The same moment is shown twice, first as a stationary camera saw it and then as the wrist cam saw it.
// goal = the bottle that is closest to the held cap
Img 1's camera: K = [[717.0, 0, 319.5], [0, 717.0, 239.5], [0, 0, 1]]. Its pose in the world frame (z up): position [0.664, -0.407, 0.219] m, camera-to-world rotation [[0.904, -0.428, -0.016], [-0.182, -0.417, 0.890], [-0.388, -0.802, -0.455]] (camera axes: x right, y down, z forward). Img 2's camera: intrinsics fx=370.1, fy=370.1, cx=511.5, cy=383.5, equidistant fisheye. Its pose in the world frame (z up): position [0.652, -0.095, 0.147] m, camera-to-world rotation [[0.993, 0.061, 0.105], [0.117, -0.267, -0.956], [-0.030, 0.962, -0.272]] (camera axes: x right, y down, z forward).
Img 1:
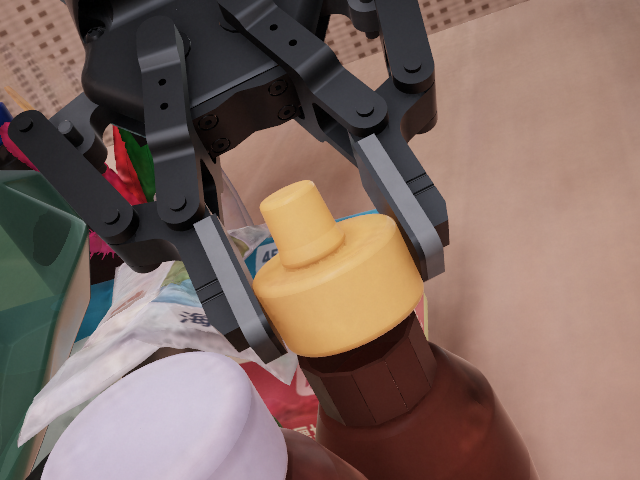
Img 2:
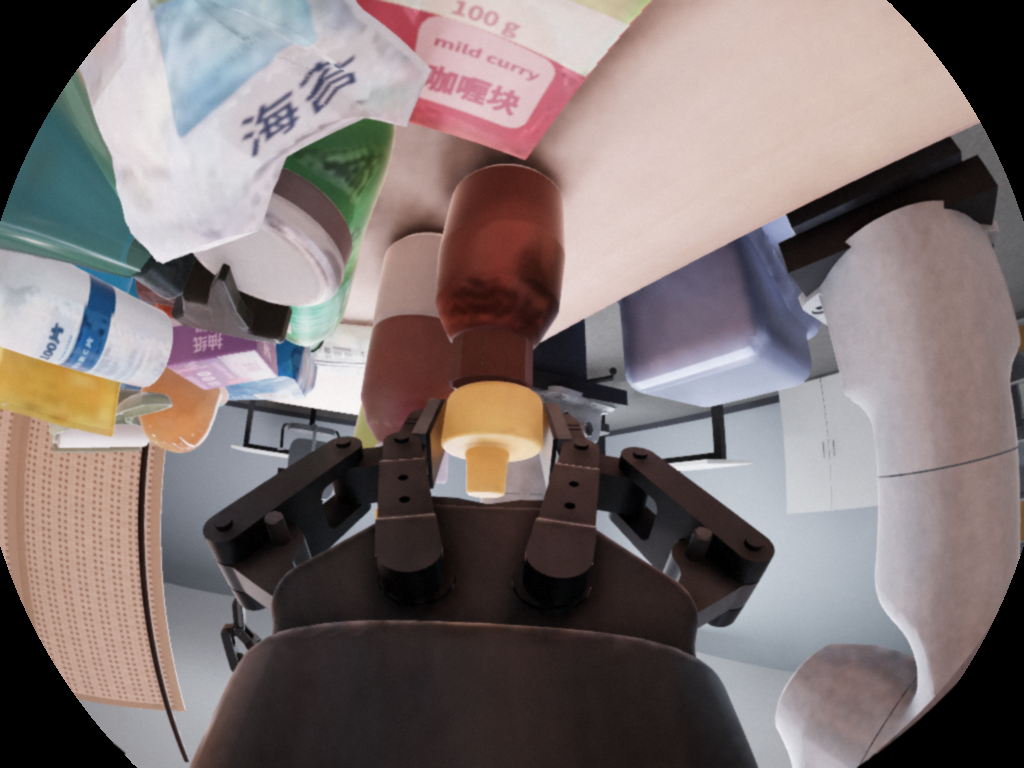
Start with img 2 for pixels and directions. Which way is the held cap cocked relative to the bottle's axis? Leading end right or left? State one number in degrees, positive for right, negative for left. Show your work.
Leading end at (495, 401)
30 mm back along its center line: (492, 471)
If it were straight, that would be at (492, 473)
The difference has a component of 0.4 px right
At about 2.51 px/mm, that's 0.4 / 2.51 = 0.2 mm
Its tail end leans asin(0.2 / 30) = 0° that way
So: 0

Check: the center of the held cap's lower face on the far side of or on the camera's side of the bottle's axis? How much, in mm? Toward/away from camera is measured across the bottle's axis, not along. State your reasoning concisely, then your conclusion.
Img 2: leading end at (495, 401), bottle at (490, 386)
Img 1: leading end at (356, 316), bottle at (354, 331)
Let g be the gap along the axis, d the offset away from img 2's camera, and s the offset to the right in img 2
s ≈ 2.3 mm
In img 2 it looks 6.2 mm out along the axis: 0.96 g + 0.26 d = 6.2
In img 1 it looks 3.3 mm out along the axis: 0.82 g - 0.57 d + 0.01 s = 3.3
Solving: g = 5.8 mm, d = 2.5 mm
So: 2.5 mm to the far side

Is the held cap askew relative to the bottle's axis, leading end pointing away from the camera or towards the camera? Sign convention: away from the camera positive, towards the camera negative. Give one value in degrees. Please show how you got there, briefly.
If it were straight, the held cap would be seen about 77° from end-on
It's seen about 65° from end-on
Its tail end leans 77 - 65 = 12° towards the camera, so its leading end points away from the camera
So: 12
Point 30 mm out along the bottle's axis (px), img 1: (311, 243)
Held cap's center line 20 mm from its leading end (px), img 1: (324, 251)
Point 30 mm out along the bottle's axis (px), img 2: (487, 458)
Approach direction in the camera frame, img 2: [0.03, -0.96, 0.27]
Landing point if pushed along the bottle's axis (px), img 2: (495, 388)
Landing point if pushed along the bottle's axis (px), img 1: (364, 332)
